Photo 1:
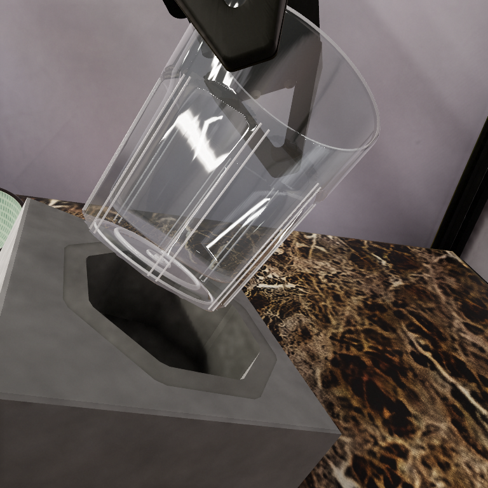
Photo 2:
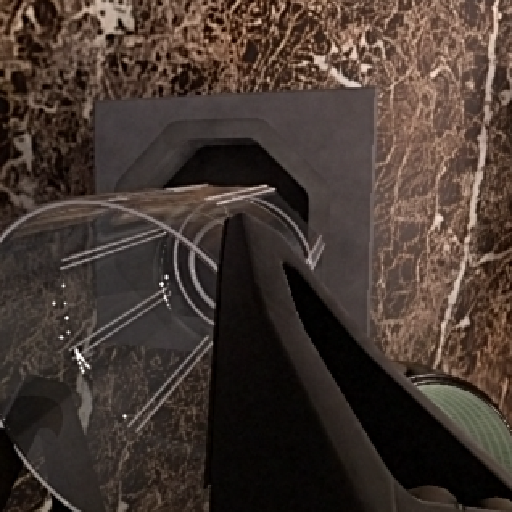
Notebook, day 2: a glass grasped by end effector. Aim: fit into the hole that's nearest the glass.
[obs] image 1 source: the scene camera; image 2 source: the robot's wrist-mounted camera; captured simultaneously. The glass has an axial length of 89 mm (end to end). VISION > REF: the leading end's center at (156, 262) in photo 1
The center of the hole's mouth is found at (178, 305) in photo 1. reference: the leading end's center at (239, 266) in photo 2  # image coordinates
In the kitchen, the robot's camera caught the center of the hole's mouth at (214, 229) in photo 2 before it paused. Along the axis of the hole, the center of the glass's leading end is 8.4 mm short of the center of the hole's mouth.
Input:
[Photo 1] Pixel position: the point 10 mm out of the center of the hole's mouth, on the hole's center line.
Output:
(191, 285)
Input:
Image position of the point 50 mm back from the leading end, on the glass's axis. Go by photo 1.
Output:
(230, 161)
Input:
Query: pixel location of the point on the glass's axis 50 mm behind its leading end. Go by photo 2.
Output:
(180, 316)
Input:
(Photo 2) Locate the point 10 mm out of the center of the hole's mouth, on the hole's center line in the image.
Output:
(208, 232)
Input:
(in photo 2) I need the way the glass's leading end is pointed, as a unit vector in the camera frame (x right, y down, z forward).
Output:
[0.45, -0.21, 0.87]
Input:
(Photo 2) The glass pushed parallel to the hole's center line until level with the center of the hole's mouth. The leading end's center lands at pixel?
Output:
(243, 263)
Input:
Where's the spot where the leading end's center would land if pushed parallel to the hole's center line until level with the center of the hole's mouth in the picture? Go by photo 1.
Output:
(145, 279)
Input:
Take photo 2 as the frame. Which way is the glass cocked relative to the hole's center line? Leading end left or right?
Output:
right
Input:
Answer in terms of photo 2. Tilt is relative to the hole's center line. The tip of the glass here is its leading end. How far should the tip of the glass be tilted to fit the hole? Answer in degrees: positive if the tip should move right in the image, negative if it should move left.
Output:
-9°
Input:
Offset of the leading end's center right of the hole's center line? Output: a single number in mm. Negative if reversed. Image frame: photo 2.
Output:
11.9
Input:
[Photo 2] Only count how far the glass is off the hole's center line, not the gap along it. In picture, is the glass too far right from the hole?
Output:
Yes
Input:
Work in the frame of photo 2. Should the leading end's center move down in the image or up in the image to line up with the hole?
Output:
up
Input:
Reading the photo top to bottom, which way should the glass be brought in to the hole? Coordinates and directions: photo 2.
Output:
Toward the top
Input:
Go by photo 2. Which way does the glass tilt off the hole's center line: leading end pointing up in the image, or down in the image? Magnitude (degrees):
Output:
up, 8°
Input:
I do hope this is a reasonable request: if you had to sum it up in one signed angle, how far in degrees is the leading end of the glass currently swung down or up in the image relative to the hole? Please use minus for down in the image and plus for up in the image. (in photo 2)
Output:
+8°
